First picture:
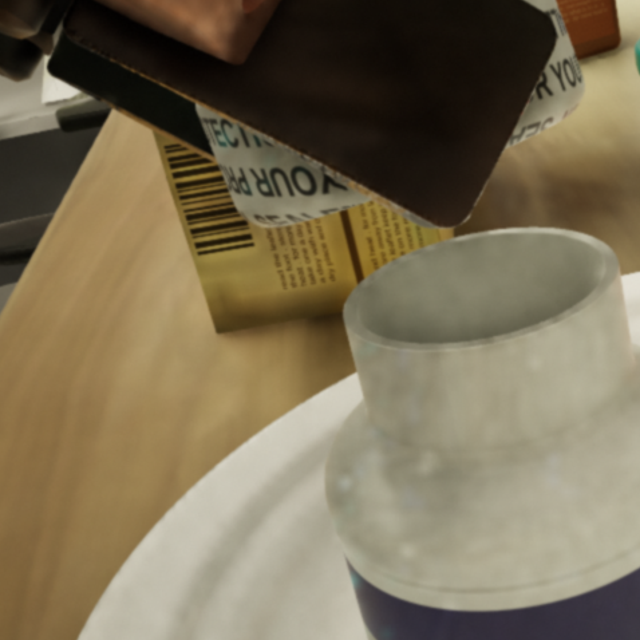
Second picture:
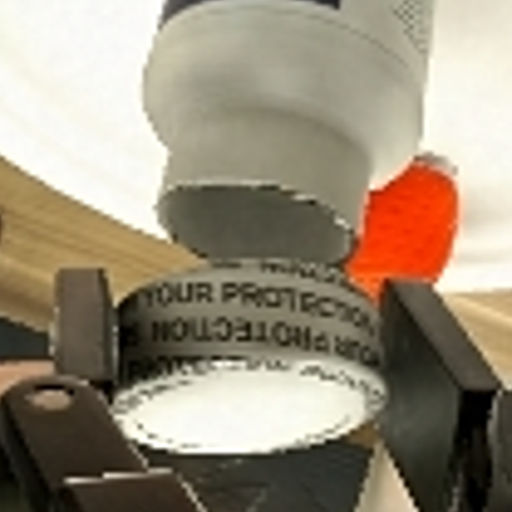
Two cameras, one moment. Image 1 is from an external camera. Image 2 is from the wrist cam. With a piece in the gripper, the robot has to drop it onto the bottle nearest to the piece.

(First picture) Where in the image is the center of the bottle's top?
[479, 282]
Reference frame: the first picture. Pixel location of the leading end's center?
[419, 165]
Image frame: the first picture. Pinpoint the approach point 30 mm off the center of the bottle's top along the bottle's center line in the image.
[426, 26]
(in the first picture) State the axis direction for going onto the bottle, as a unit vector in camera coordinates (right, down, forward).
[0.17, 0.90, 0.39]
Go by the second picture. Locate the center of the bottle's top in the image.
[255, 232]
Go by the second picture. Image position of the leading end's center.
[240, 315]
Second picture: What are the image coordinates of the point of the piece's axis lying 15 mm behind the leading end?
[247, 412]
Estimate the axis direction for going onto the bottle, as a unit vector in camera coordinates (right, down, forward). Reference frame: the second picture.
[0.25, -0.87, 0.43]
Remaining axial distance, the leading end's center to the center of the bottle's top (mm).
16 mm
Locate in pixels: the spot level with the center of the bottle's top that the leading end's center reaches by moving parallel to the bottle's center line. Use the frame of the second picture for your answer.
[261, 221]
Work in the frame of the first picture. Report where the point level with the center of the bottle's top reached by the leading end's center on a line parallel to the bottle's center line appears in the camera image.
[447, 293]
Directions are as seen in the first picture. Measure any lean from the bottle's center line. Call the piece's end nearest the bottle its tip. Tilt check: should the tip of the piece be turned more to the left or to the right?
left
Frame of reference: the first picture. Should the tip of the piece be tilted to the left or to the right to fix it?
The tip should be tilted to the left.
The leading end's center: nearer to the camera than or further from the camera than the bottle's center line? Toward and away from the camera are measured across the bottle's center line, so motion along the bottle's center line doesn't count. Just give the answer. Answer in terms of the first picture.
Nearer
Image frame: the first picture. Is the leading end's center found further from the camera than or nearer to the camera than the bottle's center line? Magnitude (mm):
Nearer, 1 mm
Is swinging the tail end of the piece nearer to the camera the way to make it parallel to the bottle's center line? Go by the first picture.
Yes
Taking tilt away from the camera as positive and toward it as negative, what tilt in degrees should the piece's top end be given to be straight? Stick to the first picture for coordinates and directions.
-12°
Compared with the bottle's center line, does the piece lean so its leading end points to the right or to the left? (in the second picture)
Left
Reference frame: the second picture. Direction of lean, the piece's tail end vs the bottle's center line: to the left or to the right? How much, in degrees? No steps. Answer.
Right, 15°
